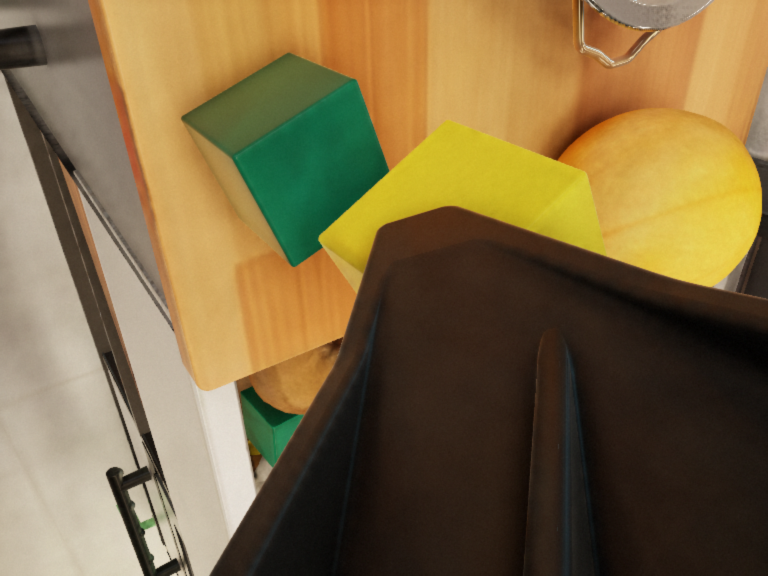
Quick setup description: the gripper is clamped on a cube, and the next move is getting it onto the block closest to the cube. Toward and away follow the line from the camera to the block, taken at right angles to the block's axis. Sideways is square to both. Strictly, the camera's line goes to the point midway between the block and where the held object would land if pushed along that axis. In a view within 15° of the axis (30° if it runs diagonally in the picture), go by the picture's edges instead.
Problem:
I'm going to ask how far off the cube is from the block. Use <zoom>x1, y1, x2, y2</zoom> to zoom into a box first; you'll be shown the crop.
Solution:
<zoom>130, 0, 530, 400</zoom>
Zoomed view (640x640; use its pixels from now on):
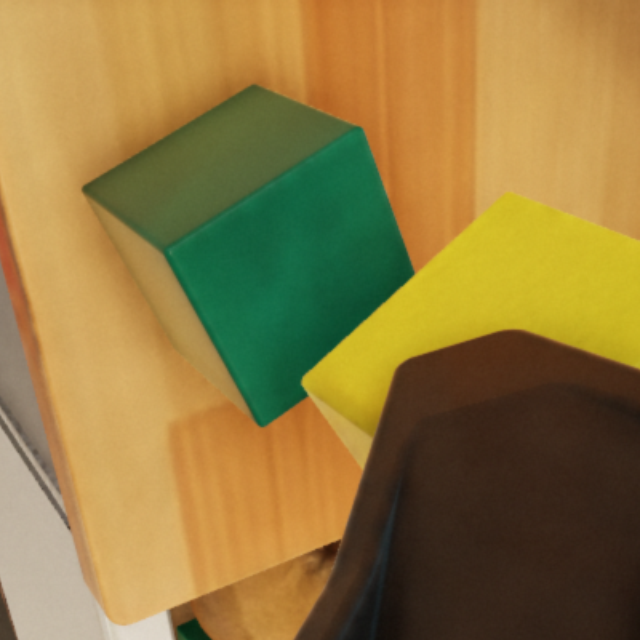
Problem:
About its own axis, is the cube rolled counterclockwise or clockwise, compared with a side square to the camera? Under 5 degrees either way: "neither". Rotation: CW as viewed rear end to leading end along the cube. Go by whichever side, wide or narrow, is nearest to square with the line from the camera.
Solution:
clockwise
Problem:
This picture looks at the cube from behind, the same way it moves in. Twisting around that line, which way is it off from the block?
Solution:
Counterclockwise.
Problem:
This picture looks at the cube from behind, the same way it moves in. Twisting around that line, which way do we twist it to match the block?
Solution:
Clockwise.
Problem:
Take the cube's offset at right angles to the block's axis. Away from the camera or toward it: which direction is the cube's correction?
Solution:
Toward the camera.
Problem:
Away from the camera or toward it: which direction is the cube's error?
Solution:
Away from the camera.
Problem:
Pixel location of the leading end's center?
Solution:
(457, 376)
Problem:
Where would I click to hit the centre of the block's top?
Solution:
(311, 285)
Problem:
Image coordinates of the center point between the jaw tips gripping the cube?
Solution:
(525, 461)
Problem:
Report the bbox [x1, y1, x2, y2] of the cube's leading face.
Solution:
[295, 186, 585, 543]
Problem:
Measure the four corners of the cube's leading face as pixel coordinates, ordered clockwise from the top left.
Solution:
(295, 379), (506, 186), (585, 375), (413, 543)
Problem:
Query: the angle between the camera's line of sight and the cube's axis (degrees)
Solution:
46.0 degrees
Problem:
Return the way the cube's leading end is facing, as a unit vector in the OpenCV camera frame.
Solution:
[-0.58, -0.43, 0.69]
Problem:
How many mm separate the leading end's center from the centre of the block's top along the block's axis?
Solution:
27.8 mm
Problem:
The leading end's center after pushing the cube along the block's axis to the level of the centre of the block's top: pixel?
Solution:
(329, 294)
